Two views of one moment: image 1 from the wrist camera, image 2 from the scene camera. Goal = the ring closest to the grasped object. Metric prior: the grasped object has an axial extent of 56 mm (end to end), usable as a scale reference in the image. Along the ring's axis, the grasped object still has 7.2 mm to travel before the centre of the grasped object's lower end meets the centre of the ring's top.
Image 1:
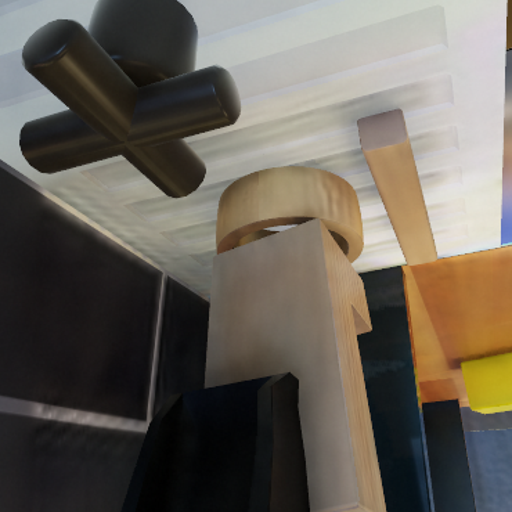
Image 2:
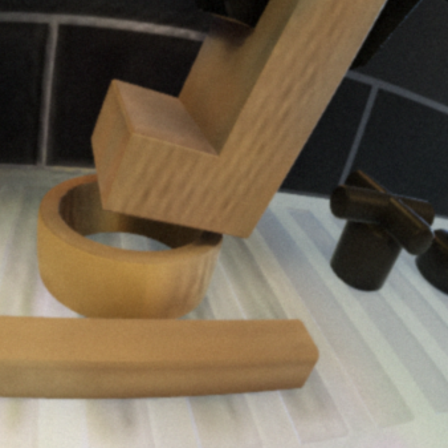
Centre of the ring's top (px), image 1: [290, 252]
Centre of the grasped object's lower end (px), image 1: [291, 268]
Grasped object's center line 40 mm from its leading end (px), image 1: [304, 437]
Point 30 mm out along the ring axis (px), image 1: [296, 367]
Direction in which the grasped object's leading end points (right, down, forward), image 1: [-0.09, -0.69, 0.72]
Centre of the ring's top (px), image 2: [132, 211]
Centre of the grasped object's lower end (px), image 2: [164, 186]
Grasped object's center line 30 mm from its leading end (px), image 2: [227, 50]
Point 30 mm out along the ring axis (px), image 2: [156, 70]
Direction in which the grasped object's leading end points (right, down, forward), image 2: [-0.40, 0.73, 0.55]
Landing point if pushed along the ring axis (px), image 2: [158, 216]
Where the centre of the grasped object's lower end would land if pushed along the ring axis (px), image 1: [290, 242]

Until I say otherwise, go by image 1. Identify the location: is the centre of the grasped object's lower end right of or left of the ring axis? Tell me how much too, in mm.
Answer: 0.0 mm

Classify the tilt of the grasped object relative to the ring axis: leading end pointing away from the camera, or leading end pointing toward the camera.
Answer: Away

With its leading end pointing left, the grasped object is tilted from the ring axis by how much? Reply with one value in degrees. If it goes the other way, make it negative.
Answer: 1

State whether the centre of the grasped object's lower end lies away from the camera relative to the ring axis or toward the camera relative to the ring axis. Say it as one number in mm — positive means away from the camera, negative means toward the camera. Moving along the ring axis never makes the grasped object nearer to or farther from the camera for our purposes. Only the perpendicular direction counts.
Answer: -5.7
